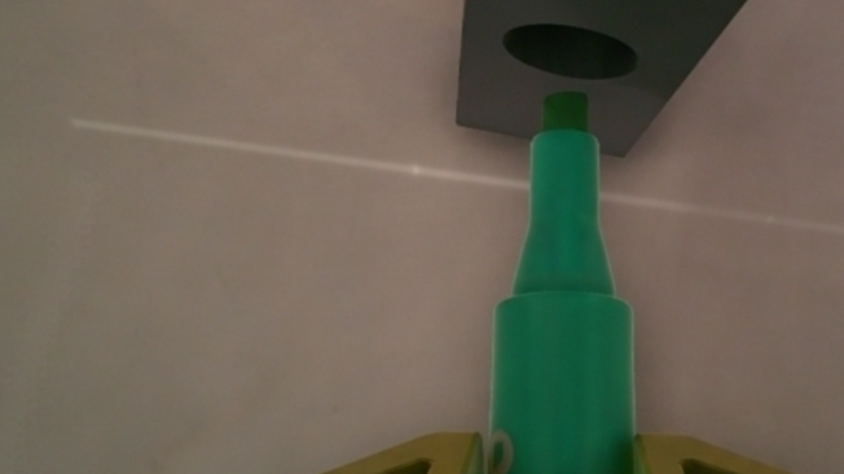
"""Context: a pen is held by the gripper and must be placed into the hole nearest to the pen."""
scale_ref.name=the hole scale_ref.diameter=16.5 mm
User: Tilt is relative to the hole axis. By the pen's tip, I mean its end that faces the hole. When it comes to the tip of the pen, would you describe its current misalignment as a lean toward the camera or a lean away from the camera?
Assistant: Away

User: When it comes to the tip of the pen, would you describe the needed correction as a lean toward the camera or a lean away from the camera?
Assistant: Toward

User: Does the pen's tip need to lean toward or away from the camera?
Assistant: It needs to lean toward the camera.

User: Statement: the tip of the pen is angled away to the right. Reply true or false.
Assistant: false

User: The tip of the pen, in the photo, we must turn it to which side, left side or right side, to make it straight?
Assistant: right

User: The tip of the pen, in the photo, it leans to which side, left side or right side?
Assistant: left

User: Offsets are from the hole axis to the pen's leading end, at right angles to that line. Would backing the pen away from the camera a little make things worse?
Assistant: Yes

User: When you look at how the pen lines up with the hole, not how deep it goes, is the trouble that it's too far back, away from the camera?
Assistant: Yes

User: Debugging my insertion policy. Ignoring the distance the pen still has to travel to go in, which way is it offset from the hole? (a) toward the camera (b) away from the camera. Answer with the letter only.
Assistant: b
